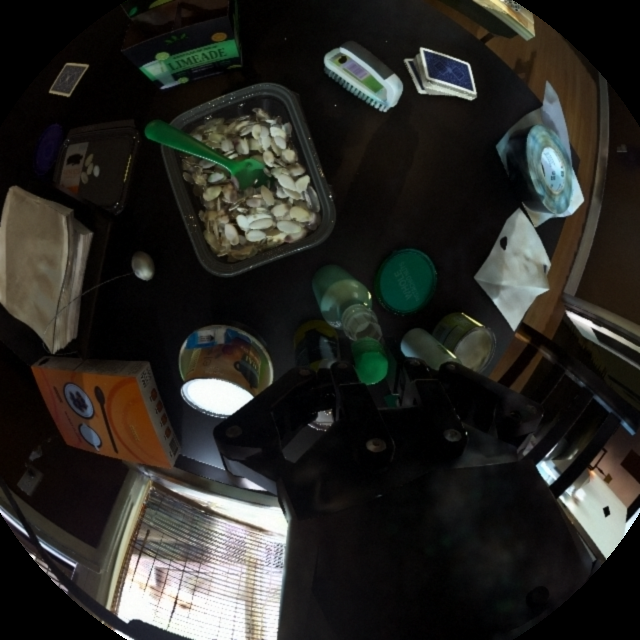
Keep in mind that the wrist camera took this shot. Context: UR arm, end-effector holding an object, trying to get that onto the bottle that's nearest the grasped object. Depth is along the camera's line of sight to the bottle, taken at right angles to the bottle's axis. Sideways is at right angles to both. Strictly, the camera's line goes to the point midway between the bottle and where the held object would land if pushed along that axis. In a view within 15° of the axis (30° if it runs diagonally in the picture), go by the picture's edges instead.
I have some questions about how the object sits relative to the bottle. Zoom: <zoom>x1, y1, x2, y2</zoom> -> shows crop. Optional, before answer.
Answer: <zoom>320, 310, 430, 420</zoom>
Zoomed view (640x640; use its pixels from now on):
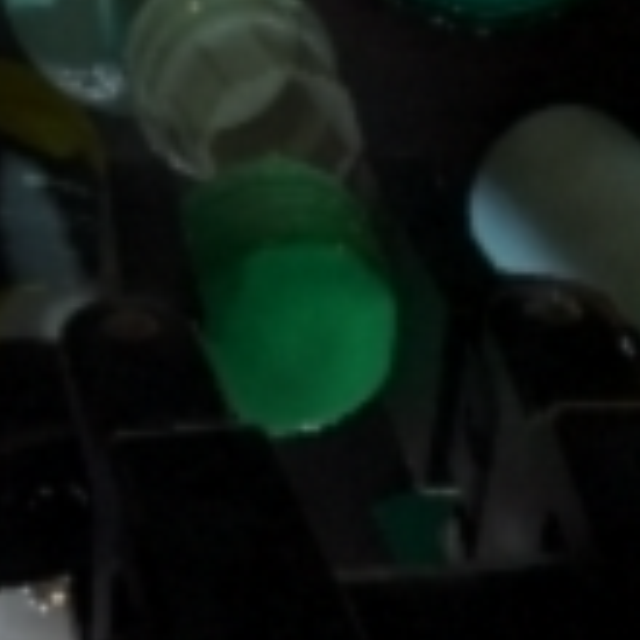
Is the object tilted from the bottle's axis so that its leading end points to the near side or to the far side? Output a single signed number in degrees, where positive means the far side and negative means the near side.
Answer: +6
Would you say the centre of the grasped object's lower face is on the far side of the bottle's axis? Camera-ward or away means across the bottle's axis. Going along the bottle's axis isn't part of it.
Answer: yes
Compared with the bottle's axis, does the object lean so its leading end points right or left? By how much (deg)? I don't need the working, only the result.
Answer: right, 5°
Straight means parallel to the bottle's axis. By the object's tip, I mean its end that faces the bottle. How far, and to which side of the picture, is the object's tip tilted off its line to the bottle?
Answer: 5° to the right
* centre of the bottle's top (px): (280, 147)
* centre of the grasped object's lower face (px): (265, 256)
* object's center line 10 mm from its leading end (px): (278, 296)
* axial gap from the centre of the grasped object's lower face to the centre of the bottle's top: 5 mm
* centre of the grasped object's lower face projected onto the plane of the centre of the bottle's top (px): (254, 237)
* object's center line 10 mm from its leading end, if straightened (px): (289, 298)
